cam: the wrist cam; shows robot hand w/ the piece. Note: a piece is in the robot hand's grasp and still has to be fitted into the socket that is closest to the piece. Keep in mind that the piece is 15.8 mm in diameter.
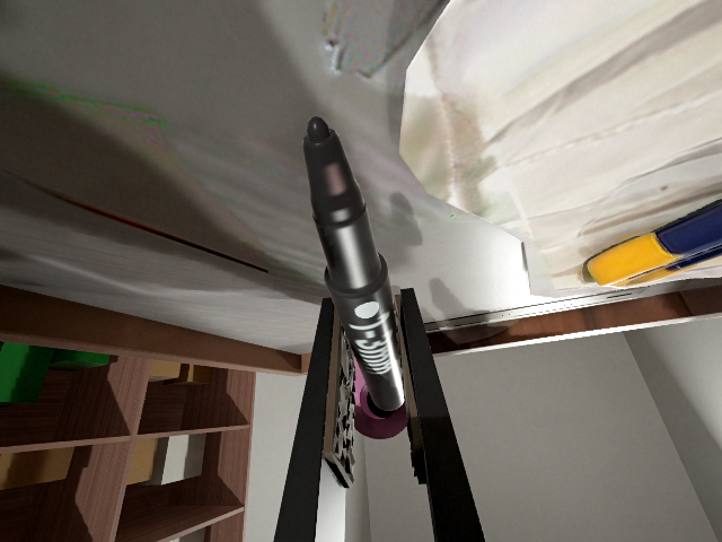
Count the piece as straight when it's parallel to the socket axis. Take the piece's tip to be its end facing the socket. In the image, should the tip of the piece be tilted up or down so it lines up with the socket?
up
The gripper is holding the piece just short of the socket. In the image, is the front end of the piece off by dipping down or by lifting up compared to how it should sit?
down
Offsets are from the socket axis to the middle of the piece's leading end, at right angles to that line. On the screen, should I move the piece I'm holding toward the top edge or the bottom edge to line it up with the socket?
bottom
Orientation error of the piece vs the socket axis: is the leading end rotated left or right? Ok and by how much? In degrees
Right, 1°
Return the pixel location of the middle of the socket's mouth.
(378, 397)
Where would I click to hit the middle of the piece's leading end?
(388, 394)
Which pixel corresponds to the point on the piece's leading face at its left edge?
(372, 394)
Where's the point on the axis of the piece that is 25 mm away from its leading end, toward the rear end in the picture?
(382, 372)
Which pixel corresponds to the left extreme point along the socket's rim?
(359, 397)
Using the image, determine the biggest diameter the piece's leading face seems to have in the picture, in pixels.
34 px
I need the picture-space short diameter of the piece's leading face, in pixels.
33 px
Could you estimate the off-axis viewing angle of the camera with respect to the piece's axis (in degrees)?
19°
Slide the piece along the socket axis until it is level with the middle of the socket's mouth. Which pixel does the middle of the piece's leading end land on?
(390, 395)
